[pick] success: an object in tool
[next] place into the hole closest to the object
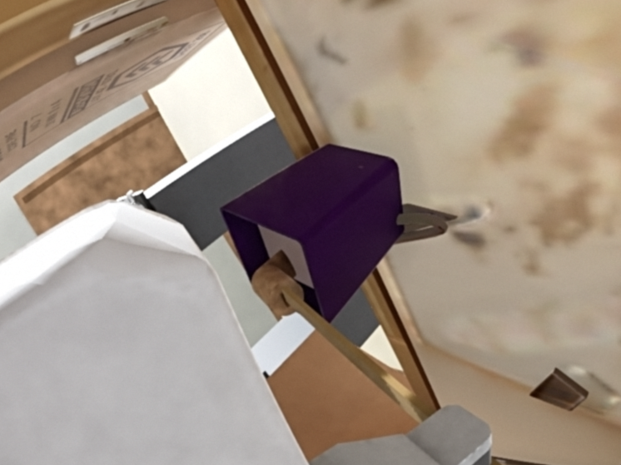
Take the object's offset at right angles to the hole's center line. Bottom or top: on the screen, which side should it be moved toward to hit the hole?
bottom

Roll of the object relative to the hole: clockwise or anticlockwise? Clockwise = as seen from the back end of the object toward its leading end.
clockwise

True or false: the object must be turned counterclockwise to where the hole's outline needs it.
True

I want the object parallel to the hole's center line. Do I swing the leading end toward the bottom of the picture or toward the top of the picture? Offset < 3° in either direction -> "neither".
neither

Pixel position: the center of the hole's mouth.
(286, 298)

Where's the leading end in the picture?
(286, 293)

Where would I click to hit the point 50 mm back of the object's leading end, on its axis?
(325, 329)

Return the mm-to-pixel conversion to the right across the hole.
1.6

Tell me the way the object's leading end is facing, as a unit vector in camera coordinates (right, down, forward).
[-0.47, -0.26, 0.84]

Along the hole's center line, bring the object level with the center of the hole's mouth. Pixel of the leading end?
(278, 287)
